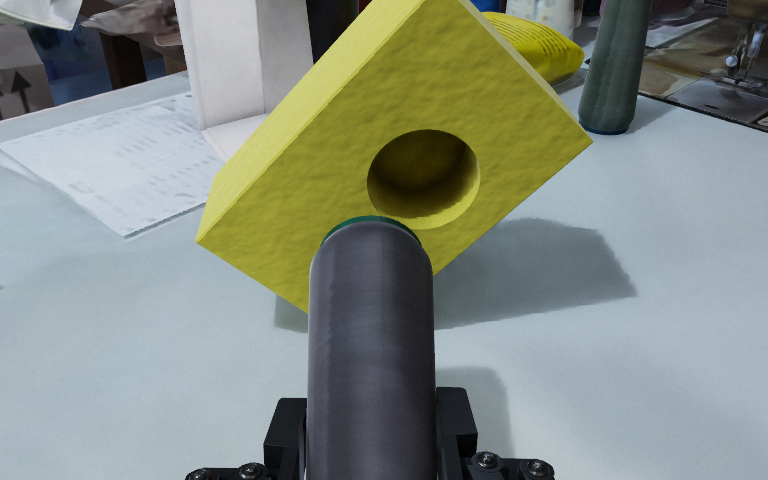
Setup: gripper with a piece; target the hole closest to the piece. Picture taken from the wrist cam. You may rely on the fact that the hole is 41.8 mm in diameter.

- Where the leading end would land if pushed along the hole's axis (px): [365, 202]
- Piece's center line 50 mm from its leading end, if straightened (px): [381, 371]
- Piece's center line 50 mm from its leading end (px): [371, 374]
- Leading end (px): [371, 259]

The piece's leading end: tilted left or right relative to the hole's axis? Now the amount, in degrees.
Right, 3.2°

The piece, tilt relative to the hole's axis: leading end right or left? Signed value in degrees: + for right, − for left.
3.2
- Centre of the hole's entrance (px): [423, 181]

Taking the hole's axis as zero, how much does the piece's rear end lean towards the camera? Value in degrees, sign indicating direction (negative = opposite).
-0.8

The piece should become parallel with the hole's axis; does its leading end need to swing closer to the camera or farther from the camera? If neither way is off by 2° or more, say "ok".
ok
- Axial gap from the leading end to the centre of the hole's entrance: 3.6 cm
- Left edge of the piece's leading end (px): [319, 266]
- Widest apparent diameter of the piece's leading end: 105 px
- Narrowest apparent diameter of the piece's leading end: 84 px

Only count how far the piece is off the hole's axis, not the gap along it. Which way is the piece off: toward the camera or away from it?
Away from the camera, 5 mm.
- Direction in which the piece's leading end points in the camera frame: [-0.02, -0.58, 0.81]
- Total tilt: 3.3°
